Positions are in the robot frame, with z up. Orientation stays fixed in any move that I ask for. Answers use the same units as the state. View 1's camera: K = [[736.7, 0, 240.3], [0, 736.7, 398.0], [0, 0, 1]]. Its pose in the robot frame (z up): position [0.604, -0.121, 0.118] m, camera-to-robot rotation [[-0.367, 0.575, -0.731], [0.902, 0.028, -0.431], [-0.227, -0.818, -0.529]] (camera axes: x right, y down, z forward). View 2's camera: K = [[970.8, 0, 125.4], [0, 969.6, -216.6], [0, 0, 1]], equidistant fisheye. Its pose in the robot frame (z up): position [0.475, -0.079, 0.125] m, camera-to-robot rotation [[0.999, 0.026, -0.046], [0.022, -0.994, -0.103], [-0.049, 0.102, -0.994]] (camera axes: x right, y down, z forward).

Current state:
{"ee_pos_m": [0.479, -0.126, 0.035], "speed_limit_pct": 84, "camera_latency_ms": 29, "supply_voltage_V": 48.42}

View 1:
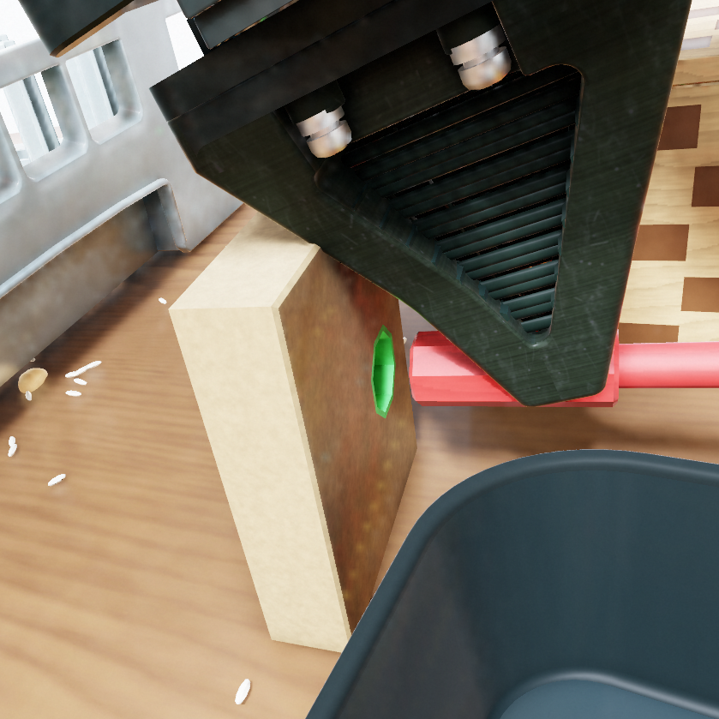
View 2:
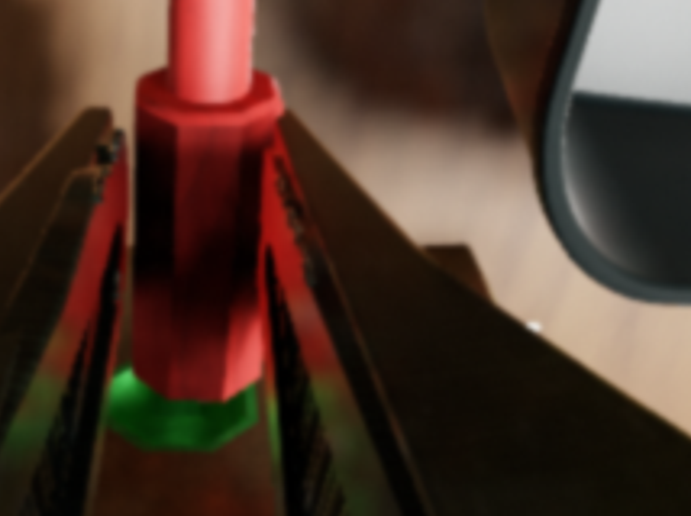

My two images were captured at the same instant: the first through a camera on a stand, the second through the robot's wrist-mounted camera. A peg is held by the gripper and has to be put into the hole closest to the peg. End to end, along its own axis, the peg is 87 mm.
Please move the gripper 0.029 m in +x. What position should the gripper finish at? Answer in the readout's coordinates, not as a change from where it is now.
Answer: [0.508, -0.126, 0.035]

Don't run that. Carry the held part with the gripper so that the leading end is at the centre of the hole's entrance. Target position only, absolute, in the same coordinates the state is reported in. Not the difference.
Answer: [0.477, -0.133, 0.033]

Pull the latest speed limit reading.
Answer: 84%
